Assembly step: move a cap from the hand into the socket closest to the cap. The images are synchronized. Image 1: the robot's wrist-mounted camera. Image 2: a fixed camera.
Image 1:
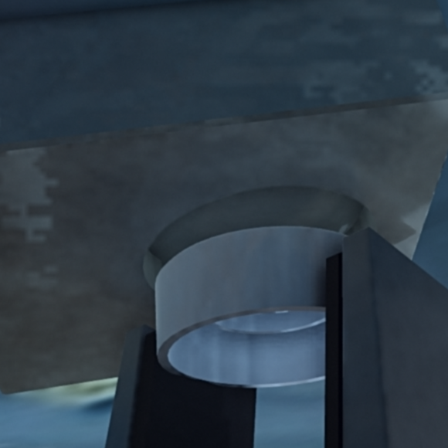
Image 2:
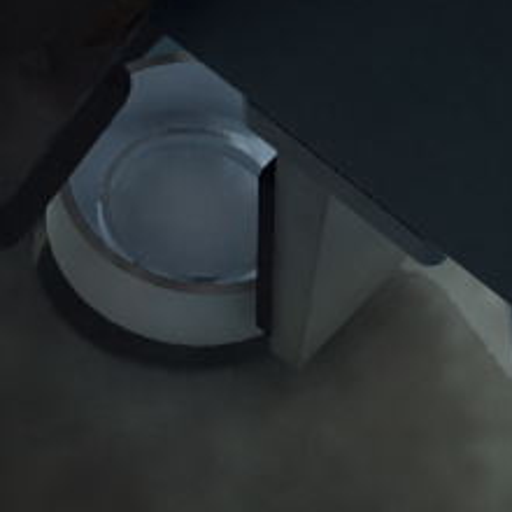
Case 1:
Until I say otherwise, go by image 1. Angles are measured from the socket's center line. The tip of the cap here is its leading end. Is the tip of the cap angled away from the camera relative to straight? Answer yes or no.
no
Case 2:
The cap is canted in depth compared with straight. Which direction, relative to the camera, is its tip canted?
Toward the camera
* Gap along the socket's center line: 3.4 mm
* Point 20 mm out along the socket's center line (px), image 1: (286, 375)
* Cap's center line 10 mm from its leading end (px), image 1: (274, 338)
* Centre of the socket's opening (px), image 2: (184, 250)
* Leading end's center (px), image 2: (189, 228)
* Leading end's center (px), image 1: (269, 276)
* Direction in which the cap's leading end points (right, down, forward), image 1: [-0.09, -0.92, 0.38]
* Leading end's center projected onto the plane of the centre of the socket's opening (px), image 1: (265, 257)
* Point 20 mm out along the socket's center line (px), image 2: (187, 143)
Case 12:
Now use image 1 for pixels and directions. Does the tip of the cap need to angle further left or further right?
Further left
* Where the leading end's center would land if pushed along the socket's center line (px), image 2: (188, 245)
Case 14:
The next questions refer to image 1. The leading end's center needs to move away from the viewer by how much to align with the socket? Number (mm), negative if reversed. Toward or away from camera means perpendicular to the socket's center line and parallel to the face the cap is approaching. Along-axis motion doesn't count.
-0.6
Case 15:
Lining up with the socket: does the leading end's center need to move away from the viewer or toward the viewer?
Toward
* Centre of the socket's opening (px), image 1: (261, 255)
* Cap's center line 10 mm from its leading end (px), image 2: (199, 181)
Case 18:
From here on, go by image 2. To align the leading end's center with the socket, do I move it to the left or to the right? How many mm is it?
Left, 0.5 mm
